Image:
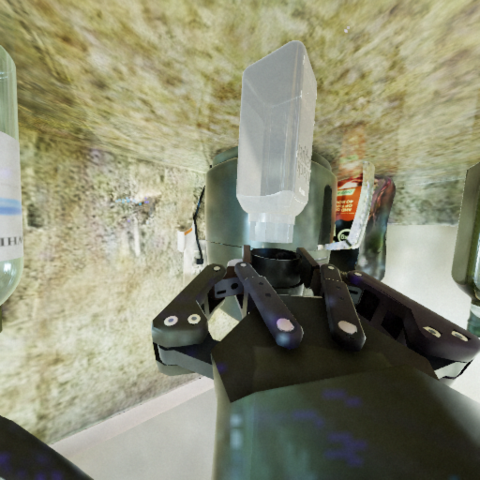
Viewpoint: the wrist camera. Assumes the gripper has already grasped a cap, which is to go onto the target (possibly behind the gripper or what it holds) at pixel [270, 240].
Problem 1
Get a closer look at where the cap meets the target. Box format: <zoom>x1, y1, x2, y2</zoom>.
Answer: <zoom>220, 210, 340, 330</zoom>
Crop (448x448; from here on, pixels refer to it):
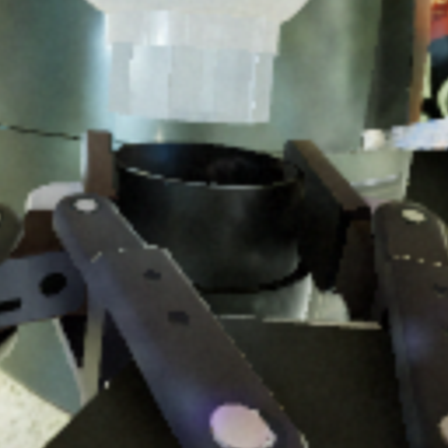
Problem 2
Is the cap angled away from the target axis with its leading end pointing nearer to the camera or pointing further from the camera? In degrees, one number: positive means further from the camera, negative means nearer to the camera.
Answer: -5
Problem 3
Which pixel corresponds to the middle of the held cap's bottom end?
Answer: (204, 159)
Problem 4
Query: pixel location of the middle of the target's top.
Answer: (185, 114)
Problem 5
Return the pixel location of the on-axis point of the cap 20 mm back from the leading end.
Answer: (198, 238)
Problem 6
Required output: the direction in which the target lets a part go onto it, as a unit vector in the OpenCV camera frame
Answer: [0.06, -1.00, -0.08]
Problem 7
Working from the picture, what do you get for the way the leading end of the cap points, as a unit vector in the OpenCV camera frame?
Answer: [0.04, -0.99, -0.15]
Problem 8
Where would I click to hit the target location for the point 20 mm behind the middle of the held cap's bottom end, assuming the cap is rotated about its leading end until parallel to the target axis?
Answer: (198, 240)
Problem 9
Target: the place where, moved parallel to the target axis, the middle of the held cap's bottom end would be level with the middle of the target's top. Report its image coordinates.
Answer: (207, 118)
